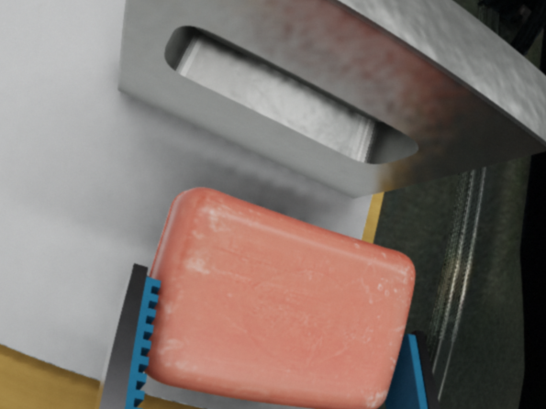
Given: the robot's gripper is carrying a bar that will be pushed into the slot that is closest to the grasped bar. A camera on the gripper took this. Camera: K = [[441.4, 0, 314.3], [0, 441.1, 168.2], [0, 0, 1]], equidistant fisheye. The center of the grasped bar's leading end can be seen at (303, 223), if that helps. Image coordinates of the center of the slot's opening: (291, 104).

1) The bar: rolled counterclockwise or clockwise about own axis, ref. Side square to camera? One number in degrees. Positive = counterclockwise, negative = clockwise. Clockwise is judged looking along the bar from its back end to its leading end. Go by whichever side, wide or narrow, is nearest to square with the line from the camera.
-23.8
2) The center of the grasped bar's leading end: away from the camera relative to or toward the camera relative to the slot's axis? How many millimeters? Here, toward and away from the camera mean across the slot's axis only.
Away, 11.9 mm
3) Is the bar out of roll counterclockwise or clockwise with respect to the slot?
Clockwise
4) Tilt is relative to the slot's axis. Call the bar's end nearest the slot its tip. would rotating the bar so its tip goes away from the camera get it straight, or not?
yes
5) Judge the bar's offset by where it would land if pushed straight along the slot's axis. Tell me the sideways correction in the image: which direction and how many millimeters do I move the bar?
Left, 15.1 mm
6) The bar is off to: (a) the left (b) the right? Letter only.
b
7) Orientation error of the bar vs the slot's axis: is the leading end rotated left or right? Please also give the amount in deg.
Left, 3.6°
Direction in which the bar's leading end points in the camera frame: [0.24, -0.93, 0.29]
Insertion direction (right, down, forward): [0.29, -0.90, 0.32]
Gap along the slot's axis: 30.7 mm
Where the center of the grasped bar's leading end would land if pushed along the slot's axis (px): (332, 134)
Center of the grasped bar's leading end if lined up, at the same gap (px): (257, 198)
